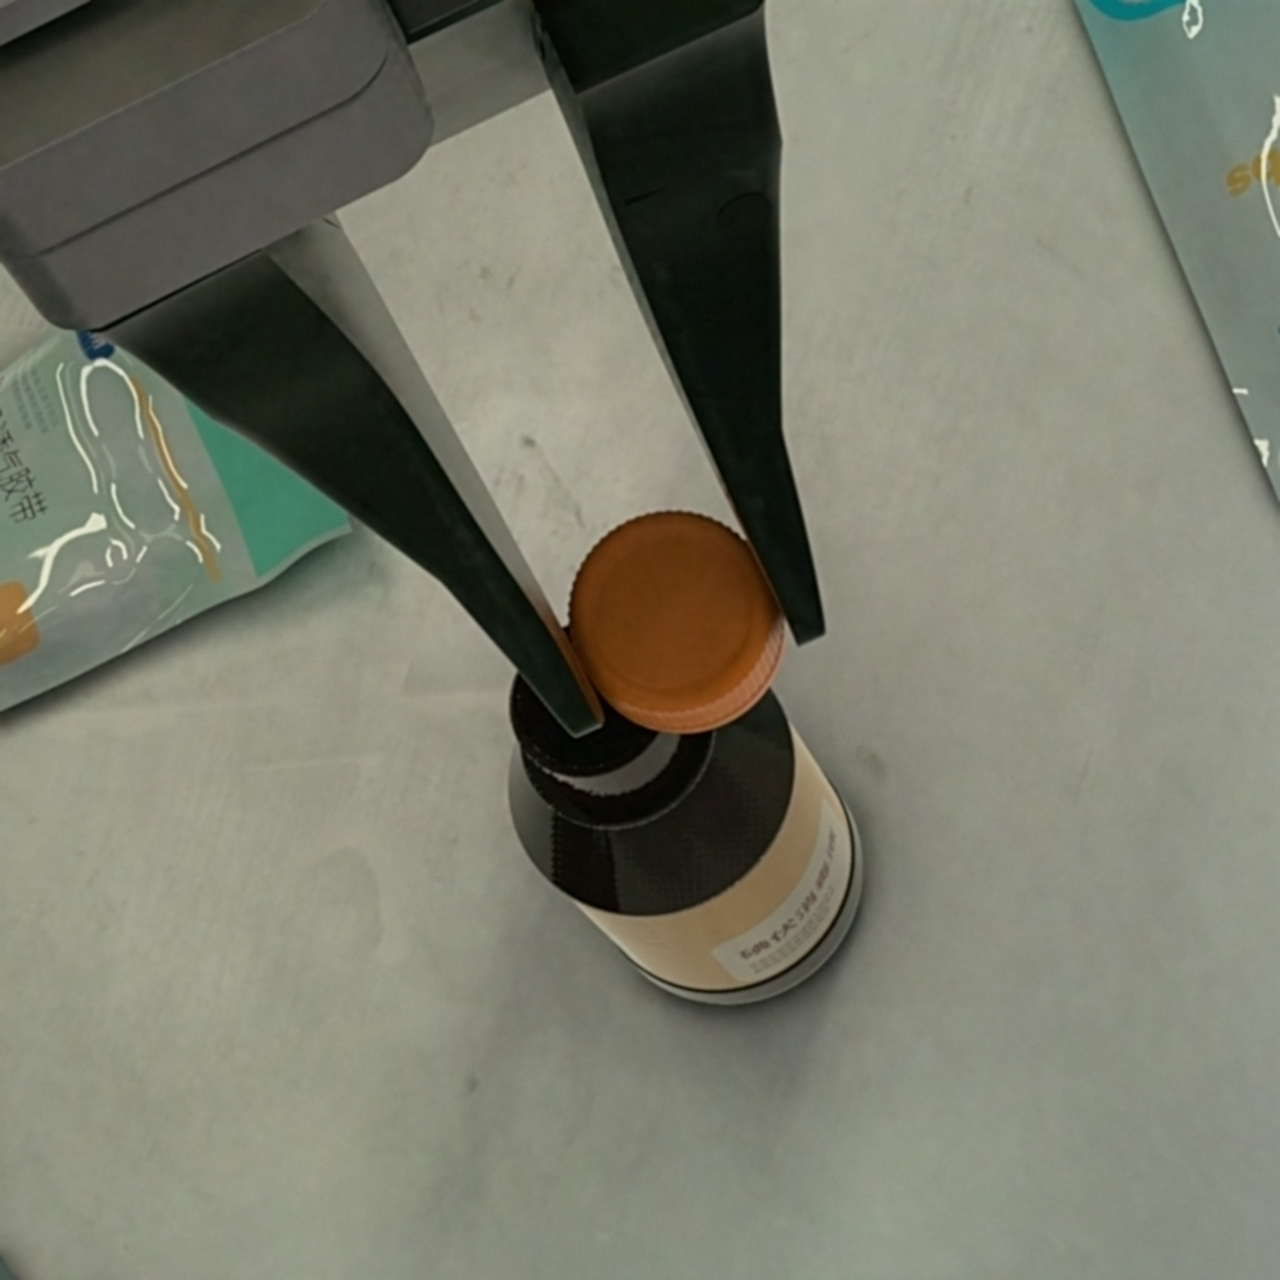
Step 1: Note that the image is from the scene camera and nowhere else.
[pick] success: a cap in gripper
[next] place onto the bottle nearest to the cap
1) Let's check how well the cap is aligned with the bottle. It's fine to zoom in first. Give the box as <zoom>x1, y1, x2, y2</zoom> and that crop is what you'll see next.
<zoom>430, 250, 990, 810</zoom>
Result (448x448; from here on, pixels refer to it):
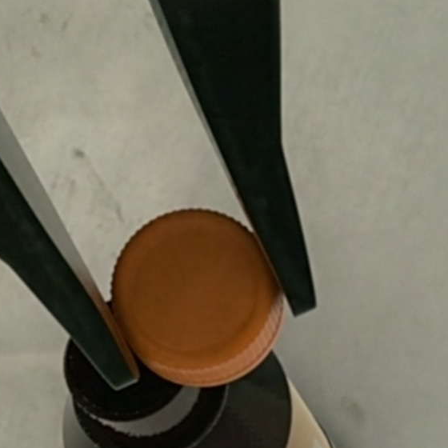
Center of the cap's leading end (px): (202, 304)
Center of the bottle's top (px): (127, 357)
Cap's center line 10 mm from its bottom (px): (195, 294)
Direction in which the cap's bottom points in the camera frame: [0.13, 0.18, 0.98]
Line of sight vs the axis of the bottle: 24.7°
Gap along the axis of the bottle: 3 mm
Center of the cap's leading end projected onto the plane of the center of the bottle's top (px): (206, 310)

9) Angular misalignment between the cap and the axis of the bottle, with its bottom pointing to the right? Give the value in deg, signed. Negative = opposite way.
-6.4

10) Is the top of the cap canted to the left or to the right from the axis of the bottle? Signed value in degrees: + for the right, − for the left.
+6.4

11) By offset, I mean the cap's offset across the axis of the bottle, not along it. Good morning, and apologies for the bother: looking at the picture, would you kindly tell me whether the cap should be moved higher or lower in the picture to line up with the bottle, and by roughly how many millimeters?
Lower, by 8 mm

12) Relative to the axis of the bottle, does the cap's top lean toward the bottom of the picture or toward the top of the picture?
Down

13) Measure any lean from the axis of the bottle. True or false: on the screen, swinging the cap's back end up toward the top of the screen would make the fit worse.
False
